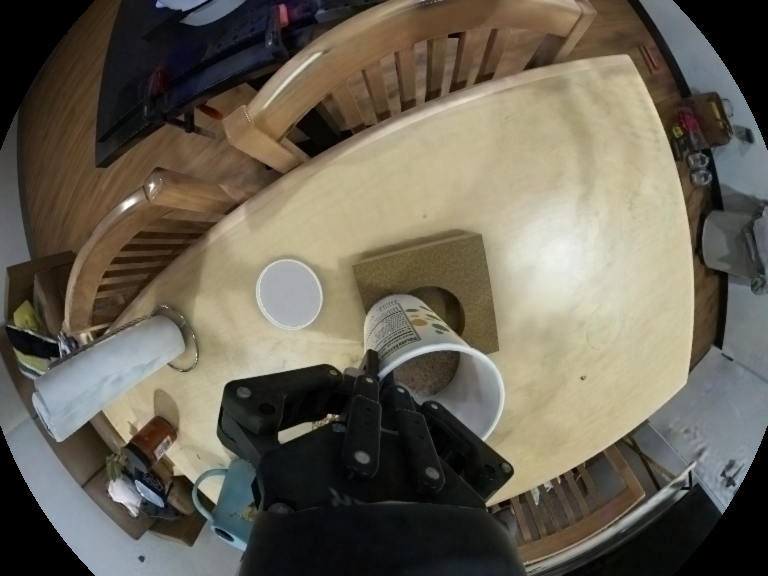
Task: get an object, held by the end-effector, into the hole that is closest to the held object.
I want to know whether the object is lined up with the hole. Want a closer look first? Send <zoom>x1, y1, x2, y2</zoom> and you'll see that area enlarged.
<zoom>270, 180, 530, 440</zoom>
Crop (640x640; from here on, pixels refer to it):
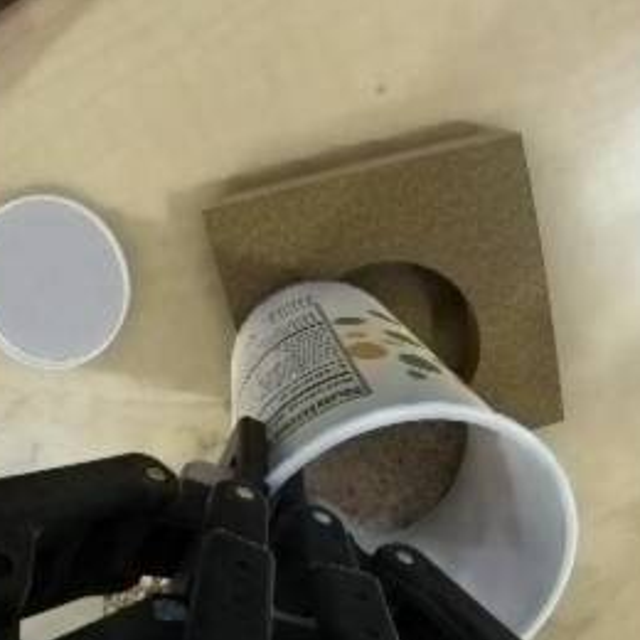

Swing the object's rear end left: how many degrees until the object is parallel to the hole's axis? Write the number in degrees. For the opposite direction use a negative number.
8

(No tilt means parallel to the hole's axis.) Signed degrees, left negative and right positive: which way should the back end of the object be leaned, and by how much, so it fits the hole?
-8°

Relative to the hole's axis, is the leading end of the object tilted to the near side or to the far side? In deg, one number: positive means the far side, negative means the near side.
5

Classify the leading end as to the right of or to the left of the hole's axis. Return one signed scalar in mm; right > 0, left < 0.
-34
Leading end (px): (319, 368)
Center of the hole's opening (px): (390, 352)
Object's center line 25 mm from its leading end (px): (326, 385)
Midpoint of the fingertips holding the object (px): (253, 458)
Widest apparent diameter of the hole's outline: 183 px
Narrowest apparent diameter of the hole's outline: 172 px
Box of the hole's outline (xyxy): [299, 261, 479, 435]
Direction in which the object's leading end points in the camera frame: [-0.07, -0.15, 0.99]

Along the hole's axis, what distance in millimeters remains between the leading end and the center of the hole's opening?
Unclear at this size: probably 0 to 34 mm. A closer look would help.
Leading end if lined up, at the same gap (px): (392, 357)
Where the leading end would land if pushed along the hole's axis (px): (319, 362)
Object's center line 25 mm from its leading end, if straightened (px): (320, 391)
